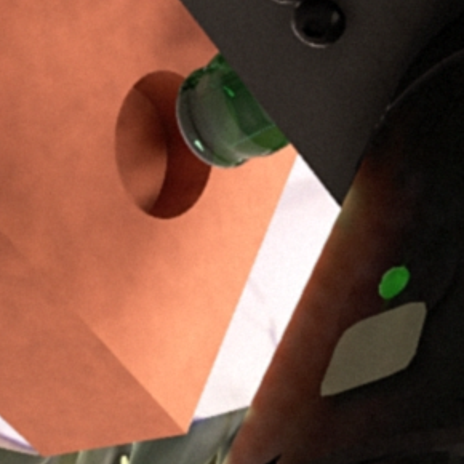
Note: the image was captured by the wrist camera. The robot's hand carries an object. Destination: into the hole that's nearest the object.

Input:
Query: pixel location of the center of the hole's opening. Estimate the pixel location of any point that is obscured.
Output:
(168, 142)
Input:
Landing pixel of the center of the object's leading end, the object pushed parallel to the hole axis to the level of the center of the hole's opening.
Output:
(192, 125)
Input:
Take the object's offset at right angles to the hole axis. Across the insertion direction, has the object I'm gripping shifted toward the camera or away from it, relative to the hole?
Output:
It has shifted away from the camera.
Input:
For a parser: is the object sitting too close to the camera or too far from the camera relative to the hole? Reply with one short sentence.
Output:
It is too far from the camera.
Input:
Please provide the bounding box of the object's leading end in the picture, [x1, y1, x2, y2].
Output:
[173, 73, 246, 170]
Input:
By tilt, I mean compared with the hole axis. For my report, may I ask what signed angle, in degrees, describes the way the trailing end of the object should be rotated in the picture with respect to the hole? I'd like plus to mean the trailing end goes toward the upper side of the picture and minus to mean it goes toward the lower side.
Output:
-13°
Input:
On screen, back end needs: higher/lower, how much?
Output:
Lower, 13°
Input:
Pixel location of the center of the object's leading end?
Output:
(211, 120)
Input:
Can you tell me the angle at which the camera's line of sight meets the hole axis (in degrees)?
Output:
52
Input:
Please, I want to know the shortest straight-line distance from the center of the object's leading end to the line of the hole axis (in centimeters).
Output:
1.00
